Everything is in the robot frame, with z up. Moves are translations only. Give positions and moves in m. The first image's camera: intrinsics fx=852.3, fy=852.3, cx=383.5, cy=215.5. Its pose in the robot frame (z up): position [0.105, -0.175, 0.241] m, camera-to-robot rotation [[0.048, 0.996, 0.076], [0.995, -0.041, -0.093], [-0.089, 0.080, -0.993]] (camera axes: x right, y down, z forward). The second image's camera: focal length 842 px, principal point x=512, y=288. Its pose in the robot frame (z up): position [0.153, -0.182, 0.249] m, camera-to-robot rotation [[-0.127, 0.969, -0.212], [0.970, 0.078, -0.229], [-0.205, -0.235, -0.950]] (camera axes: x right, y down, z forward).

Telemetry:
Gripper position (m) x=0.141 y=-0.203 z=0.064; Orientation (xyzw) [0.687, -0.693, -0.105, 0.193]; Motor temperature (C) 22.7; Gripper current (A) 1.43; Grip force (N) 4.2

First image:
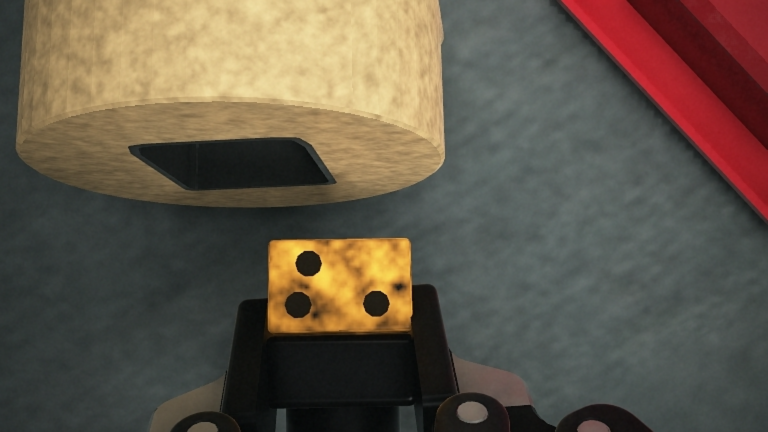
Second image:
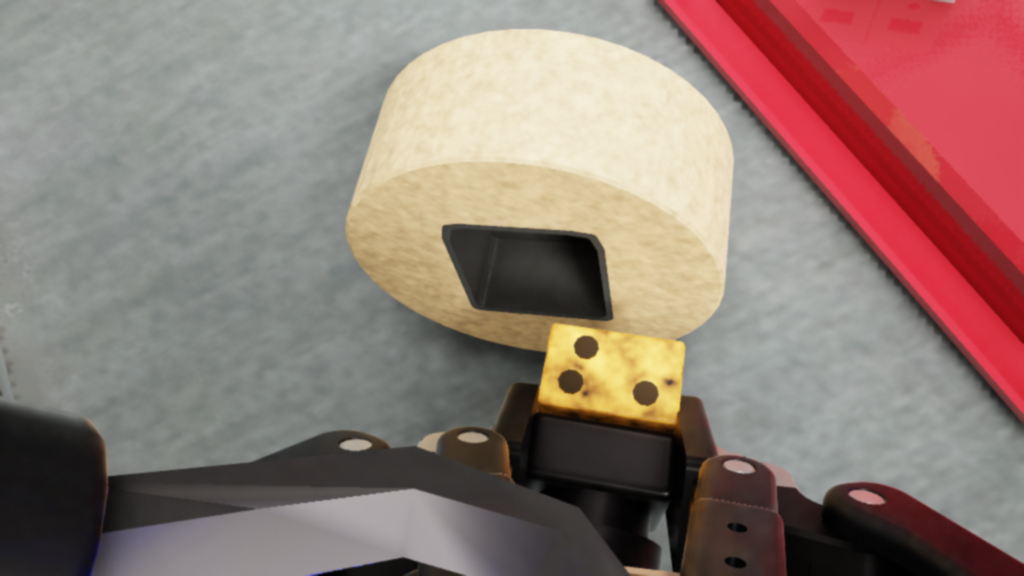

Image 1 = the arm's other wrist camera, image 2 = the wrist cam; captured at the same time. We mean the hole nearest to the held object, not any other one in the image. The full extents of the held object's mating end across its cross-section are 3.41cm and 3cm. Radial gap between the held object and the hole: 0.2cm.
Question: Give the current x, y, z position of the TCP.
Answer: x=0.141 y=-0.203 z=0.064
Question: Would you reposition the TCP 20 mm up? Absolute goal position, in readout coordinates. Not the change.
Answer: x=0.141 y=-0.203 z=0.084
